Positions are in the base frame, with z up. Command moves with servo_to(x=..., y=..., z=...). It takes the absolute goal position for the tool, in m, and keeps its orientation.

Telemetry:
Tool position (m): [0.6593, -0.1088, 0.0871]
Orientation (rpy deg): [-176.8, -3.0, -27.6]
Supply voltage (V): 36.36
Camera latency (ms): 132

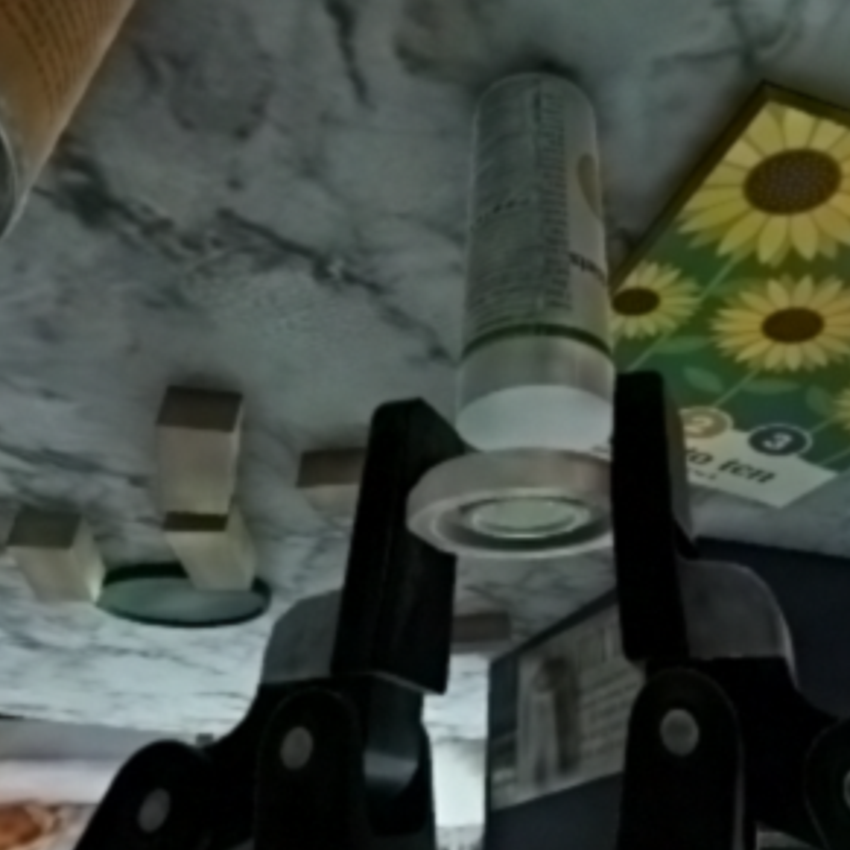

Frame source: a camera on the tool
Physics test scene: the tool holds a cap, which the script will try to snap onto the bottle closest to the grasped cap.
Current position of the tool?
[0.6593, -0.1088, 0.0871]
